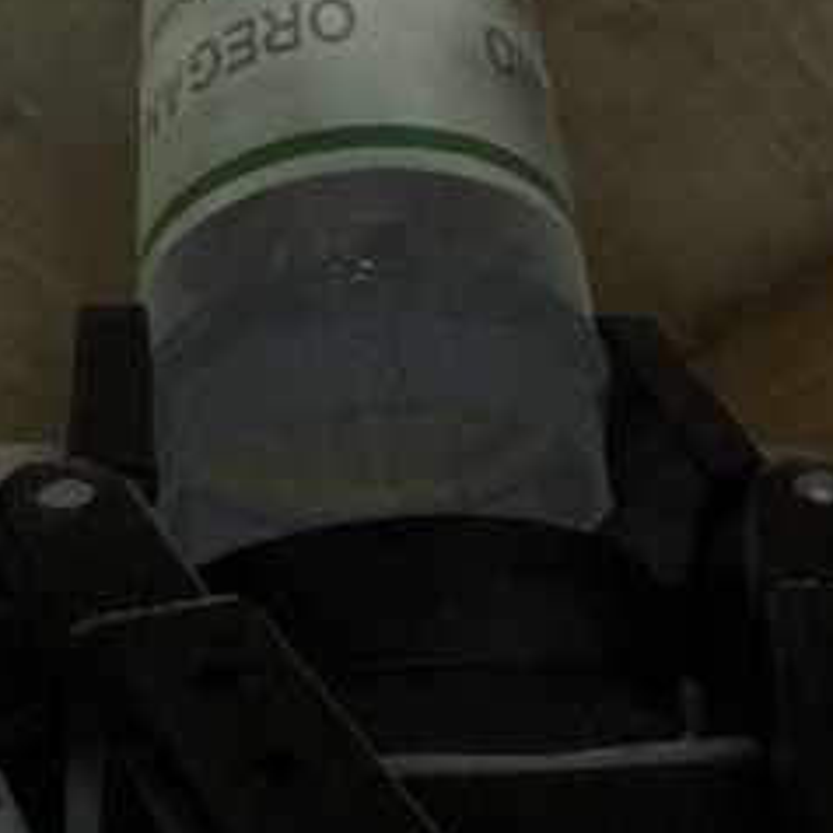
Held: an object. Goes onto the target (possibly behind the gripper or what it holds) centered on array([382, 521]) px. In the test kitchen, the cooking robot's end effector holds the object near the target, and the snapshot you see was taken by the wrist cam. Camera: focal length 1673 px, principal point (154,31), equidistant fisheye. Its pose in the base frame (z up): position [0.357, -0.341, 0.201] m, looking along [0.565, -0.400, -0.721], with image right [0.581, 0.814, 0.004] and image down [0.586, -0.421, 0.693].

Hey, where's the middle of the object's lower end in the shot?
(395,646)

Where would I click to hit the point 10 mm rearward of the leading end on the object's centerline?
(404,745)

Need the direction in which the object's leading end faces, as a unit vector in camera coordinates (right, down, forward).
[-0.01, -0.69, 0.72]

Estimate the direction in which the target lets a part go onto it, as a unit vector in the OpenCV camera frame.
[0.00, -0.69, 0.72]

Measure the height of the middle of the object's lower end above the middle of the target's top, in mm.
11.7

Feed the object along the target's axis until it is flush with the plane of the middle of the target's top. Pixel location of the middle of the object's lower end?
(385,536)

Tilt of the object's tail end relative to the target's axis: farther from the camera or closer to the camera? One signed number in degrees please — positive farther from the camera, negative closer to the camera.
-0.1

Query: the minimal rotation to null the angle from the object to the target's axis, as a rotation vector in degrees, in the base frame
[0, 0, 0]

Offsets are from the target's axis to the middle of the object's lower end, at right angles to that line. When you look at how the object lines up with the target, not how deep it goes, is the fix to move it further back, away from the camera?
No

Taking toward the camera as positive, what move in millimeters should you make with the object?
3.0 mm

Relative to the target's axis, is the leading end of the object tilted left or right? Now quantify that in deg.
0.1° left

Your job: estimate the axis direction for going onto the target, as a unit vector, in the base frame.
[0.00, 0.00, -1.00]

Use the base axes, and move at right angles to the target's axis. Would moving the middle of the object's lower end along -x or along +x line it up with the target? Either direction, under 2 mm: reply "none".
-x

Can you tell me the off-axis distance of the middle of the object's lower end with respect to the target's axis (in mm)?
3.0
